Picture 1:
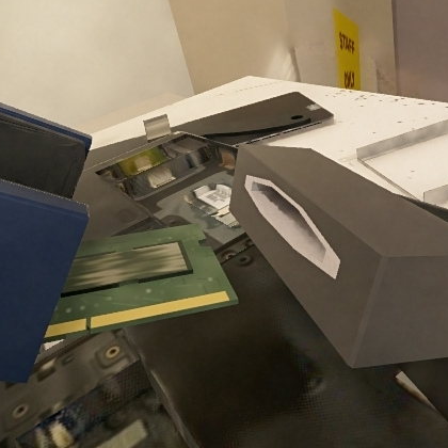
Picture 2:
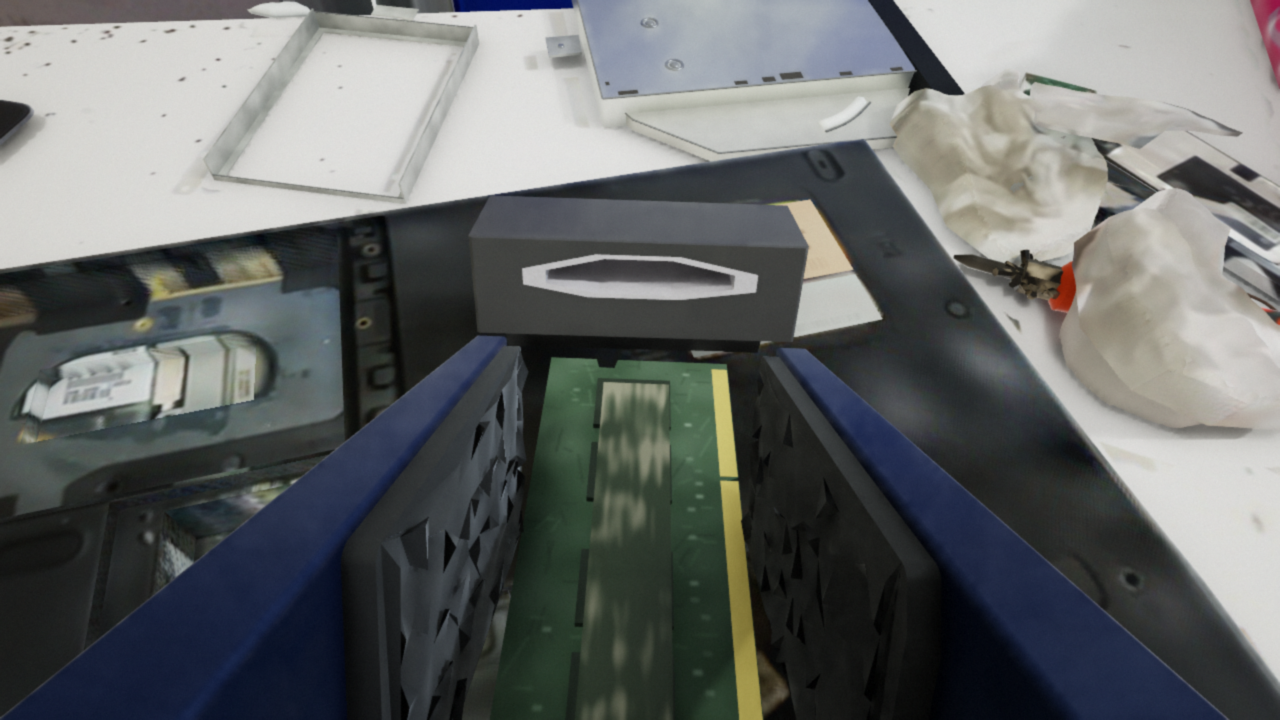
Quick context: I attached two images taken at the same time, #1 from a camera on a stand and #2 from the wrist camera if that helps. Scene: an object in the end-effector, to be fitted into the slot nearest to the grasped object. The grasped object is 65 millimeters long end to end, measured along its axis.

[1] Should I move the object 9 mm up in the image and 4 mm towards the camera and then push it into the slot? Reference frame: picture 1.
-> No. Tilt the object's rear end 9 deg up in the image and 6 deg towards the camera, pivoting on its leading end. Then make that move, and push it straight in.
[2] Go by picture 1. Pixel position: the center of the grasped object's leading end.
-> (215, 257)
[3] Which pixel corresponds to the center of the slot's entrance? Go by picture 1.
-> (281, 213)
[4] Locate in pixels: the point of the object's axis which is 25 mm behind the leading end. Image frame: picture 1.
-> (85, 280)
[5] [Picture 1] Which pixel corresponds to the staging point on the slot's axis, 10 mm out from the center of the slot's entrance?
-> (234, 212)
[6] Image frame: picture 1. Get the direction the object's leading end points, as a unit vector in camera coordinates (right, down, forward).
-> [0.97, -0.14, 0.21]
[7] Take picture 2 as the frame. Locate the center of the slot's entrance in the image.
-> (640, 277)
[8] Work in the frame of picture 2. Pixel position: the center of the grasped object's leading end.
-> (639, 363)
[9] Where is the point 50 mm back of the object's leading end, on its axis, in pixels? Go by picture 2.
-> (629, 655)
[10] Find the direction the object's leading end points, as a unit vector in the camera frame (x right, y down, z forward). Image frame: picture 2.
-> [0.02, -0.66, 0.75]
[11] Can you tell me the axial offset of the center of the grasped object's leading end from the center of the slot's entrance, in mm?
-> 13 mm
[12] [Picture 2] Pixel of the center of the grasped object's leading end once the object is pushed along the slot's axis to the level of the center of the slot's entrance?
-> (639, 326)
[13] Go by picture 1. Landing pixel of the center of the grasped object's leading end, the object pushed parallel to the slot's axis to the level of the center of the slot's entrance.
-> (273, 255)
